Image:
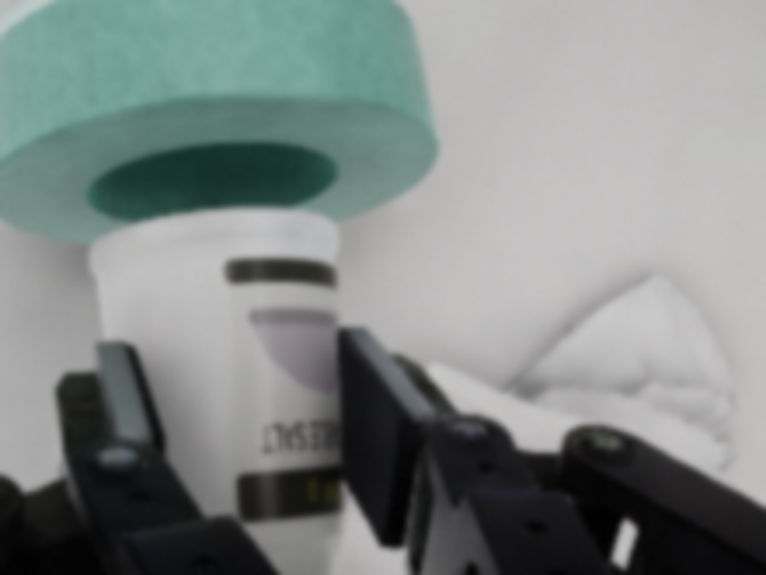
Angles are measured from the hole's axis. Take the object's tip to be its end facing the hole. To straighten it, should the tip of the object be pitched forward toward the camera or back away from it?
The tip should be pitched back away from the camera.
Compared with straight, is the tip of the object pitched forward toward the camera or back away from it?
The tip is pitched forward toward the camera.
